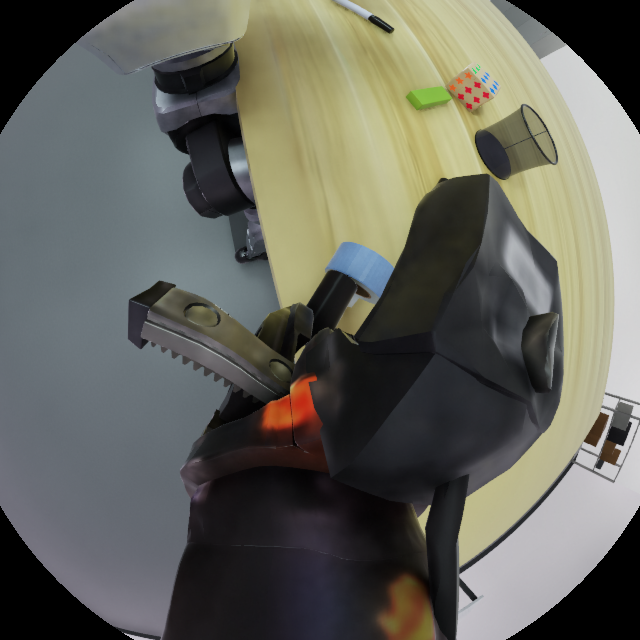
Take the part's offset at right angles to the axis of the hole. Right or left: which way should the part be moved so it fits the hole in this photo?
right

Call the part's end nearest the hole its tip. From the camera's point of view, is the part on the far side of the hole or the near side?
The near side

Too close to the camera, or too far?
Too close.

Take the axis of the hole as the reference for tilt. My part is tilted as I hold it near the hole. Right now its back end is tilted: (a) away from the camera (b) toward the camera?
b

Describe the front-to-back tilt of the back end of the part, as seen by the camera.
Leaning toward the camera
